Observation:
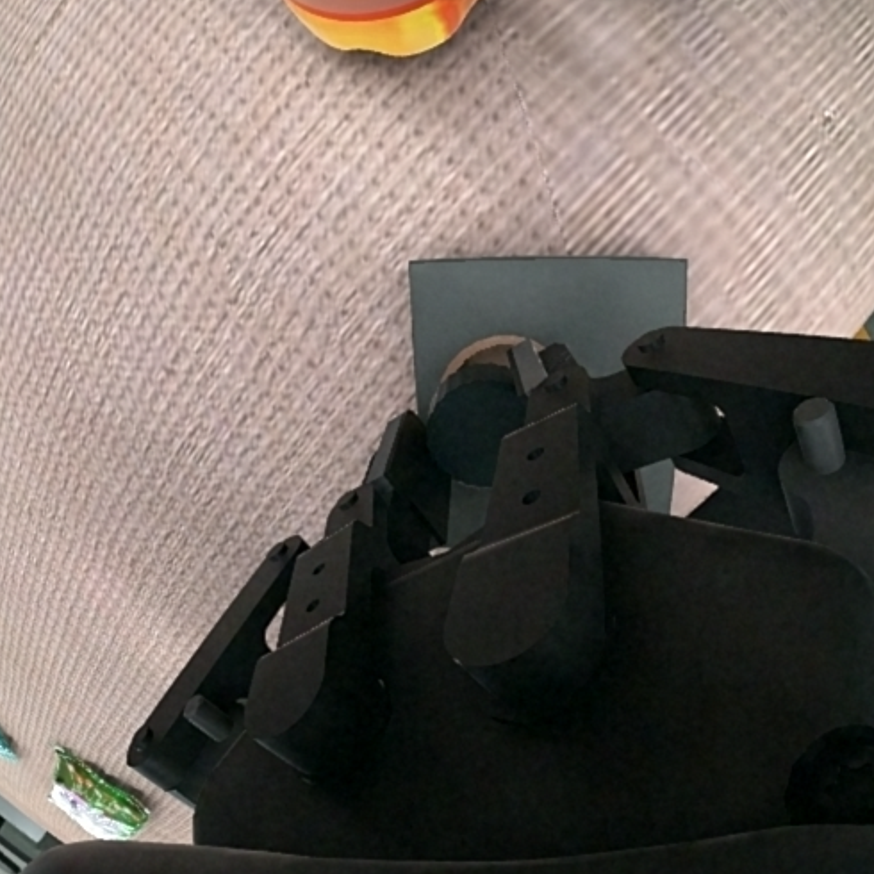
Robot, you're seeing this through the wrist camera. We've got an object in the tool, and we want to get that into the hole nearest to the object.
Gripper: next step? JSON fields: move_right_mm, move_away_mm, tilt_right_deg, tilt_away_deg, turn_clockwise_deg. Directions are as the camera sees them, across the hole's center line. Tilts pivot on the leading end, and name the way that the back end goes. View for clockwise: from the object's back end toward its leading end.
{"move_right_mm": 6.2, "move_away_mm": 0.4, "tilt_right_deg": 1, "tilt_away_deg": -5, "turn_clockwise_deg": 0}

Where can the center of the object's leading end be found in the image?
(485, 416)

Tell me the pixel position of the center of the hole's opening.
(505, 403)

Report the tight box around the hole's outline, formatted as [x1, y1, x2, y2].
[446, 344, 564, 458]

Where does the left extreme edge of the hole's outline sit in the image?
(446, 409)

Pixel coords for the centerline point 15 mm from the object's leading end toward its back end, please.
(486, 439)

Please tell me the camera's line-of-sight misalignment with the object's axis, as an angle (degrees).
22°

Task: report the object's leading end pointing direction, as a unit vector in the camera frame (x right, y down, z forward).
[0.00, -0.36, 0.93]

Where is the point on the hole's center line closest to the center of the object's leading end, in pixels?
(507, 415)

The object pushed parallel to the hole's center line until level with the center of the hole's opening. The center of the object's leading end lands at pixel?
(485, 404)
